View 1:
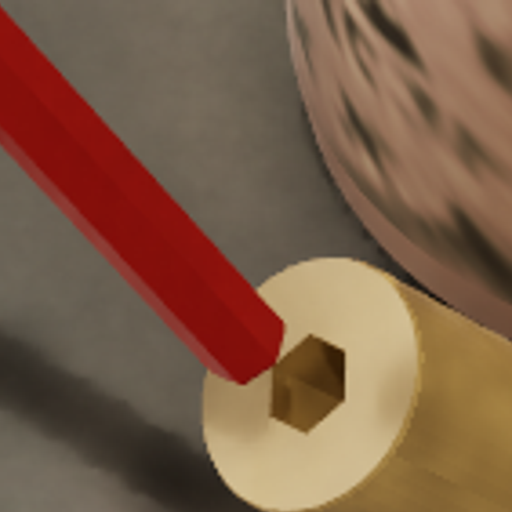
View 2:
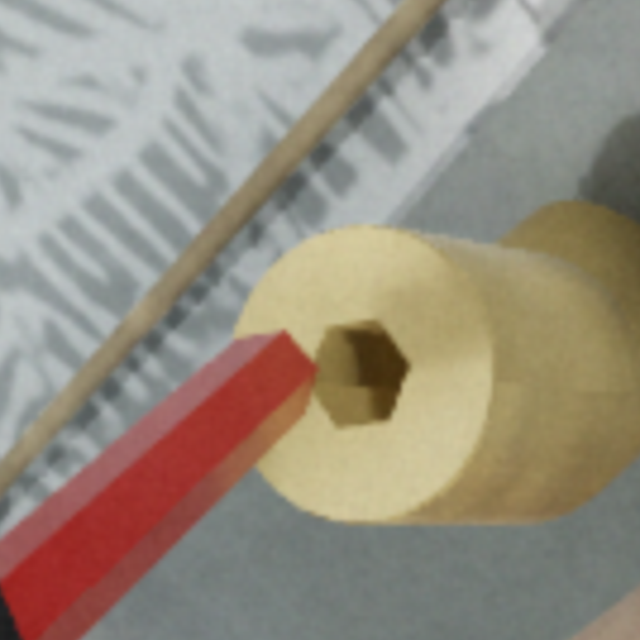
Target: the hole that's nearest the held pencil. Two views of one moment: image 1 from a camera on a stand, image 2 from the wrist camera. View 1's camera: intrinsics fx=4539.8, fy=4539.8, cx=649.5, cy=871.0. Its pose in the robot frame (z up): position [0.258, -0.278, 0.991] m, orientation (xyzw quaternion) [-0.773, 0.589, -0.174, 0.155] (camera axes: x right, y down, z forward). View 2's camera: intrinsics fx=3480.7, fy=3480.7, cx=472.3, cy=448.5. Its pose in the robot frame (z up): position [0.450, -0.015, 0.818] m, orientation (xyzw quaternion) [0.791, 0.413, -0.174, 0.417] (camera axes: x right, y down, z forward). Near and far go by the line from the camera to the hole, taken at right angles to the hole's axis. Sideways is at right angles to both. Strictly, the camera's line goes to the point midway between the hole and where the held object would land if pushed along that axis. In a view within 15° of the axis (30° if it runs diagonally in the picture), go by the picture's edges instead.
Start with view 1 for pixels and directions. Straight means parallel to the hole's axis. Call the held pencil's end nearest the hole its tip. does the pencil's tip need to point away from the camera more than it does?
yes

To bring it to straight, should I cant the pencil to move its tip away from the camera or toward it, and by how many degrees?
Tip away from the camera, 11.4°

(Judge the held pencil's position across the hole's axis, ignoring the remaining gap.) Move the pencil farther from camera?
Yes

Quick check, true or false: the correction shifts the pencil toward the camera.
False
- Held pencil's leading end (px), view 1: (253, 354)
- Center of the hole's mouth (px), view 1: (307, 383)
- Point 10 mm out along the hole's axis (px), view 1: (237, 348)
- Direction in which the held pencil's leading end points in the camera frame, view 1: [0.49, 0.53, 0.70]
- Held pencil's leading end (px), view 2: (273, 374)
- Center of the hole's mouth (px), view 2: (357, 373)
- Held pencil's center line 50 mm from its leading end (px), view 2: (61, 569)
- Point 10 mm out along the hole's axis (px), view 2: (295, 368)
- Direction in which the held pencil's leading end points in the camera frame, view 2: [0.19, -0.25, 0.95]
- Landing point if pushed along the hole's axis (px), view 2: (336, 379)
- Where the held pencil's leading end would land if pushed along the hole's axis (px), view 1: (323, 389)

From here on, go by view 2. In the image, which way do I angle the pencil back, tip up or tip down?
Tip down
